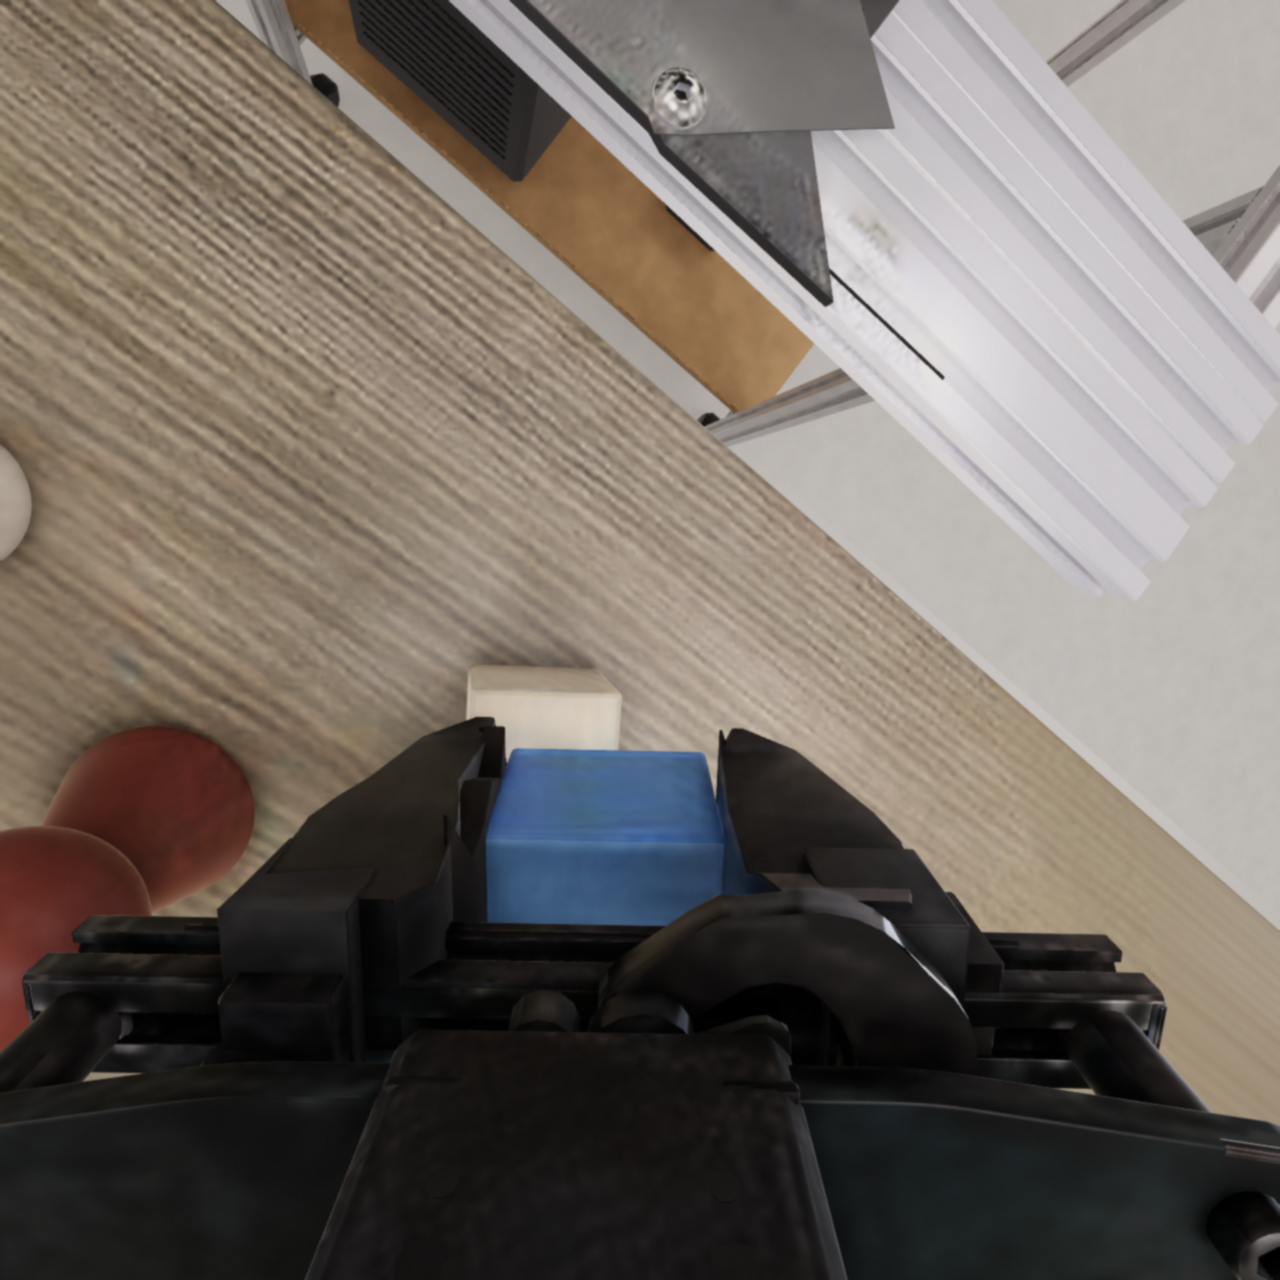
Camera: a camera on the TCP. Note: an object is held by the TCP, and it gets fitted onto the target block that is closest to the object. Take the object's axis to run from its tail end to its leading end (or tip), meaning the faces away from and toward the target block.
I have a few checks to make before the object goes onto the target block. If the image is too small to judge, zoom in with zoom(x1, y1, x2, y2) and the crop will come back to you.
zoom(260, 460, 990, 1190)
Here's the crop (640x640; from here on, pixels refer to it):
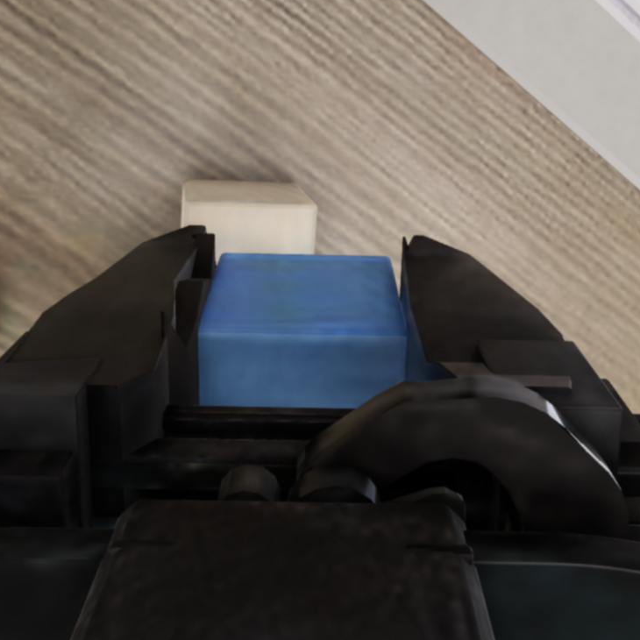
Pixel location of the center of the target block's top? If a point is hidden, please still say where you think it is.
[245, 333]
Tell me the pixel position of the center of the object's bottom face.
[303, 404]
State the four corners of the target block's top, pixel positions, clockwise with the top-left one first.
[183, 199], [319, 203], [302, 456], [171, 462]
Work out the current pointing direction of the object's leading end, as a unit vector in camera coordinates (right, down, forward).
[-0.01, -0.26, 0.97]
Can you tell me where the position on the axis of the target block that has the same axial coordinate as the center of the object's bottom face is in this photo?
[264, 406]
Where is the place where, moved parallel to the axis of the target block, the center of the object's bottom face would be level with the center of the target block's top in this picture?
[276, 331]
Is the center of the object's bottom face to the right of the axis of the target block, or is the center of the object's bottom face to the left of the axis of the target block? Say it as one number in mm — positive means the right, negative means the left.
6.7
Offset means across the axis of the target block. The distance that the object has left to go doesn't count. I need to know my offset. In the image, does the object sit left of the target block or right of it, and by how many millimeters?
Right of it, 6.7 mm
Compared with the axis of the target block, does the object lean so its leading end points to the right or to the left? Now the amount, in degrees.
Right, 13.1°
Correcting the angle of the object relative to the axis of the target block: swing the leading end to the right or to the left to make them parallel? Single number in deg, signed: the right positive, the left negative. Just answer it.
-13.1
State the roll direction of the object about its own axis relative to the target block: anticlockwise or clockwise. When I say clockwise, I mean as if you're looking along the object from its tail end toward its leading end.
Anticlockwise
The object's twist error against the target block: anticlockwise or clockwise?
The twist error is anticlockwise.
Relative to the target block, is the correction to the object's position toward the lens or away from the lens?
Toward the lens
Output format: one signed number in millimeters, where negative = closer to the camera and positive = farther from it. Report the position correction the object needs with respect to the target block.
-2.2
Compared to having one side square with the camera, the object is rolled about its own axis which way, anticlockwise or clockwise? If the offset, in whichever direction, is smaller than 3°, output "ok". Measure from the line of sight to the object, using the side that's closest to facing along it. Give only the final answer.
ok
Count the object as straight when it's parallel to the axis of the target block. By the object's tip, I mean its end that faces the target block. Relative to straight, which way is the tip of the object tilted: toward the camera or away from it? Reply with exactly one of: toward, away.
toward
